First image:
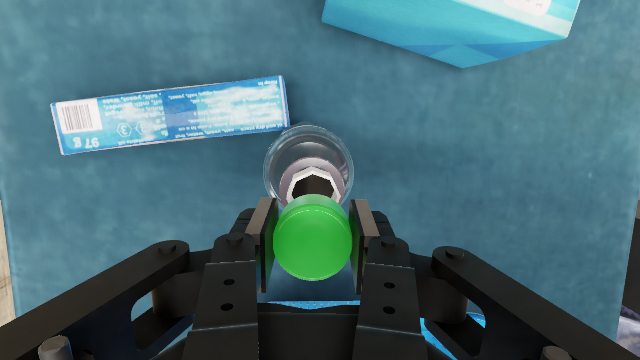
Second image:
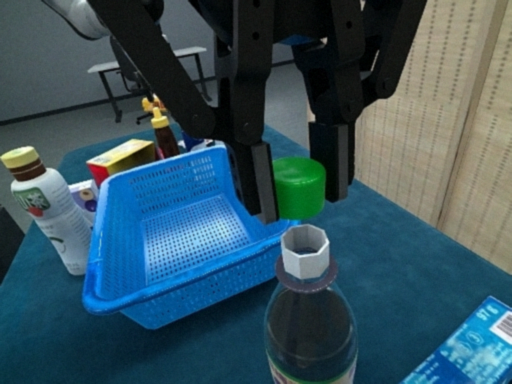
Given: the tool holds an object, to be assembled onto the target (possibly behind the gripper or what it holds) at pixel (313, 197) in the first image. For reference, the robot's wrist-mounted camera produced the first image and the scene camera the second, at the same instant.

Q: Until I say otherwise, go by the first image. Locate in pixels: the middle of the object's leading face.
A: (313, 229)

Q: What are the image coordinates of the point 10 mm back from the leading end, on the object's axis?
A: (312, 236)

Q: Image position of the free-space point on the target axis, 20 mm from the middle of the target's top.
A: (315, 207)

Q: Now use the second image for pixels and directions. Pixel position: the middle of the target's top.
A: (304, 239)

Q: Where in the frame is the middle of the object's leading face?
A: (293, 202)

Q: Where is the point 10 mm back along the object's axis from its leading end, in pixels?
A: (293, 185)

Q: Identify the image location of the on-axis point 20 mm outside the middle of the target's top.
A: (302, 208)

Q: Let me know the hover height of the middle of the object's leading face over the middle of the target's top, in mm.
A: 17.5 mm

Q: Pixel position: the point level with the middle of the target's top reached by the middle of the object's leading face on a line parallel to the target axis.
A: (295, 228)

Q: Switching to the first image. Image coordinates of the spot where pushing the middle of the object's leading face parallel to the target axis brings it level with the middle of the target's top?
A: (311, 218)

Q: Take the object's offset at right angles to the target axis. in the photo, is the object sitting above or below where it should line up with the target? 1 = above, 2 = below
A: 2

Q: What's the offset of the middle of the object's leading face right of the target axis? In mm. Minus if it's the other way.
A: -0.8

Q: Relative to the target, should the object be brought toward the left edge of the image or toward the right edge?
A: It should be brought toward the right edge.

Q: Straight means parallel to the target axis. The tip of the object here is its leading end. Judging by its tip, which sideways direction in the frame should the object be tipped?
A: Left

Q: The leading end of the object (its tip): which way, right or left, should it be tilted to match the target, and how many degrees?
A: Left, 3.6°
